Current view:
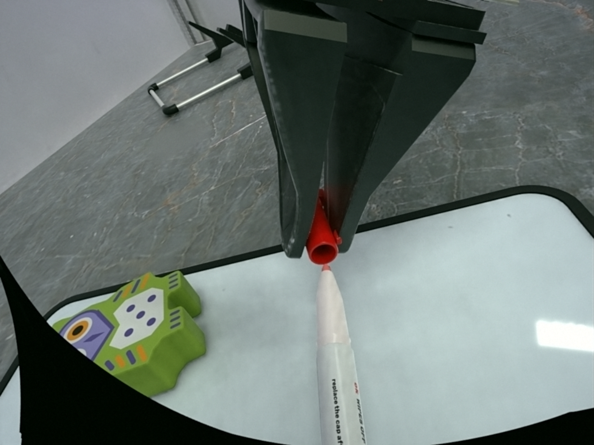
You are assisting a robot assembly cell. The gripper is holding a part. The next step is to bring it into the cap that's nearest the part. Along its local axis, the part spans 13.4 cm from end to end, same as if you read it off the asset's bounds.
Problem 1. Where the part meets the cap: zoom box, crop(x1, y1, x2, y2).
crop(260, 210, 390, 340)
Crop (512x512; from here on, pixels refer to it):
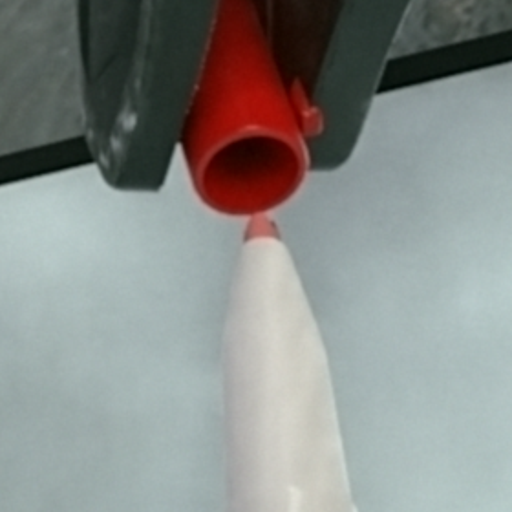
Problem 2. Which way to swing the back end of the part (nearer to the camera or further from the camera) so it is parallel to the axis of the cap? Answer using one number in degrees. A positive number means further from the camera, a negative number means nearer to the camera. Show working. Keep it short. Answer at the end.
If it were straight, the part would be seen about 45° from end-on
It's seen about 46° from end-on
Its back end leans 46 - 45 = 1° further from the camera, so its leading end points nearer to the camera
Answer: -1
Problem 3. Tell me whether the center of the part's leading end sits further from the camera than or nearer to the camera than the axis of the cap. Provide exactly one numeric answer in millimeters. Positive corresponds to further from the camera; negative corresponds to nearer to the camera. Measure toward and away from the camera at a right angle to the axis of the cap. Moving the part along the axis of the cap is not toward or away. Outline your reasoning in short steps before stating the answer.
Leading end at (259, 216), cap at (250, 173)
Gap along the axis ≈ 7.4 mm
Pushed straight in, it lands at (240, 159)
Its miss has a component of 16.5 px nearer to the camera
Scale that way ≈ 8.3 px/mm
Offset = 16.5 / 8.3 = 2.0 mm
Answer: -2.0
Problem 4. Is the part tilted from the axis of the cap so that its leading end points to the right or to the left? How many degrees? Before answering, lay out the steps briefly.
Leading end at (259, 216)
20 mm back along its center line: (279, 411)
If it were straight, that would be at (319, 399)
The difference has a component of 41.7 px to the left
At about 13.47 px/mm, that's 41.7 / 13.47 = 3.1 mm
Its back end leans asin(3.1 / 20) = 9° that way, so its leading end points to the right
Answer: 9° right
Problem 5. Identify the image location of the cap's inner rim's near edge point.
(239, 138)
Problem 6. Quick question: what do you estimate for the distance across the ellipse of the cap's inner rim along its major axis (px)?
100
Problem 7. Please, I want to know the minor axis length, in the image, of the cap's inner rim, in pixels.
72
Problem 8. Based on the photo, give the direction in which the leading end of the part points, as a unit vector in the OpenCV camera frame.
[-0.02, -0.64, 0.77]
